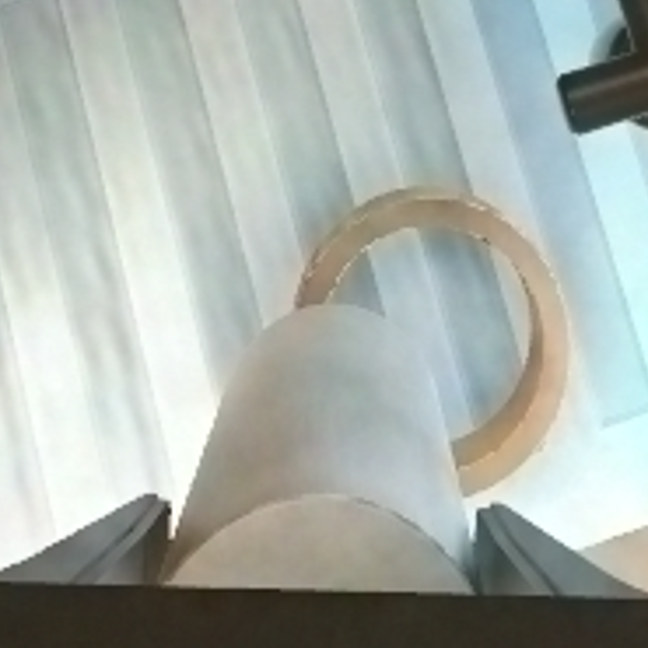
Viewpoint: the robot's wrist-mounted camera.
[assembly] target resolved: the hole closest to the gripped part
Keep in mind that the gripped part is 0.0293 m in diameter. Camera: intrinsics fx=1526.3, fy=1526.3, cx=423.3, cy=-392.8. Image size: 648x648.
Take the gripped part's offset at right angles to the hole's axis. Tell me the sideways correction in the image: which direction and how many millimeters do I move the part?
Right, 14.3 mm
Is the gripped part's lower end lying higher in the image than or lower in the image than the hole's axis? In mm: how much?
lower, 6.1 mm
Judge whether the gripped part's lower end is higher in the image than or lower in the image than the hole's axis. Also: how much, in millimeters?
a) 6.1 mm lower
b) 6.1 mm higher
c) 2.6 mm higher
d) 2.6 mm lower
a
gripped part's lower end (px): [330, 422]
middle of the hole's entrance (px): [431, 347]
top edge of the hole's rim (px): [431, 225]
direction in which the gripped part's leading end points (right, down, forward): [-0.05, 0.27, 0.96]
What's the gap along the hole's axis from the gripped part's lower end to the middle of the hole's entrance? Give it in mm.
Unclear when looking along the axis: probably 0 to 21 mm. A look from the side would settle it.
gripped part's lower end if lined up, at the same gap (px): [437, 370]
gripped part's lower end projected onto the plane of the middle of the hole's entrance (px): [330, 395]
